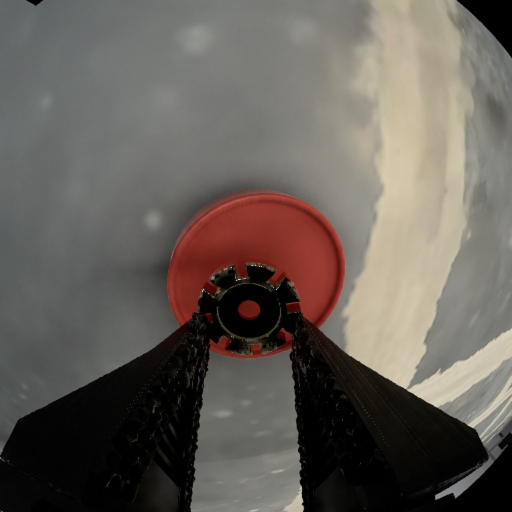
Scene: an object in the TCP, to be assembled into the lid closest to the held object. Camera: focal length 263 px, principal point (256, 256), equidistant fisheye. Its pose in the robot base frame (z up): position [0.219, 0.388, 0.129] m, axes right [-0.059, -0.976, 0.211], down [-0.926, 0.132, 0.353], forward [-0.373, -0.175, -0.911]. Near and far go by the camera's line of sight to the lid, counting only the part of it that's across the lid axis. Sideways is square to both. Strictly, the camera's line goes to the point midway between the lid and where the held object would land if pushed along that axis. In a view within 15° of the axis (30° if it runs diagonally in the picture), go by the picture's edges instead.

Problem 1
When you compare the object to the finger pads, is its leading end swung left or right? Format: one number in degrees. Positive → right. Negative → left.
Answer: +1

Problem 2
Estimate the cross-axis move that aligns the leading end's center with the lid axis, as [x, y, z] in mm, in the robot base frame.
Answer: [-9.2, -11.1, 0.0]

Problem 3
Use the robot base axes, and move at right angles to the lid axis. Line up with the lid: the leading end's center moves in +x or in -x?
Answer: -x

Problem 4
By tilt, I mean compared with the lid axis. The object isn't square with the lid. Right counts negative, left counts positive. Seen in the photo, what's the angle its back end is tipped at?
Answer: 10°

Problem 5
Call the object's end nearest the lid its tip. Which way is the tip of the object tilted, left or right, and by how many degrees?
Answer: Right, 10 degrees

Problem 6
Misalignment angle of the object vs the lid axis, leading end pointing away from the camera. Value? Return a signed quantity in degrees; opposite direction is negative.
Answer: +11

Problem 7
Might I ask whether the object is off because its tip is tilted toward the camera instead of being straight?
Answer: No

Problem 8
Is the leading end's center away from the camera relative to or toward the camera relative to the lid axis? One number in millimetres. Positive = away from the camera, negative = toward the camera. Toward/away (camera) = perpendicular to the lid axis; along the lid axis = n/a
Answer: -12.0

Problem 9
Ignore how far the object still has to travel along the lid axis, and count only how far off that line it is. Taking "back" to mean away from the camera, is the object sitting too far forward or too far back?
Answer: too far forward

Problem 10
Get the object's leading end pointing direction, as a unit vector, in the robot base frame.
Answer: [-0.12, -0.22, -0.97]

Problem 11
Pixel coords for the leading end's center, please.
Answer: (249, 304)

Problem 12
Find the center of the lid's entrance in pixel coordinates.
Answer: (263, 289)

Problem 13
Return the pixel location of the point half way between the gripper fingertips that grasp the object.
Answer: (250, 327)

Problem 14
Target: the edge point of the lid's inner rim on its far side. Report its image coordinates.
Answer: (287, 347)

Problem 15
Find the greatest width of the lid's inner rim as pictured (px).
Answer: 172 px

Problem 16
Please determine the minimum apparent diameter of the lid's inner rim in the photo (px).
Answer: 150 px

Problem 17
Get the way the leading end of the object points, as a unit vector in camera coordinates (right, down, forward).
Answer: [0.01, -0.26, 0.97]

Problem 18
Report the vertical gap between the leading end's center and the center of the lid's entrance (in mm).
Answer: 26.1 mm

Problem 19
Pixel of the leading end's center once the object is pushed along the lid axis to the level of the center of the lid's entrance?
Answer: (239, 275)
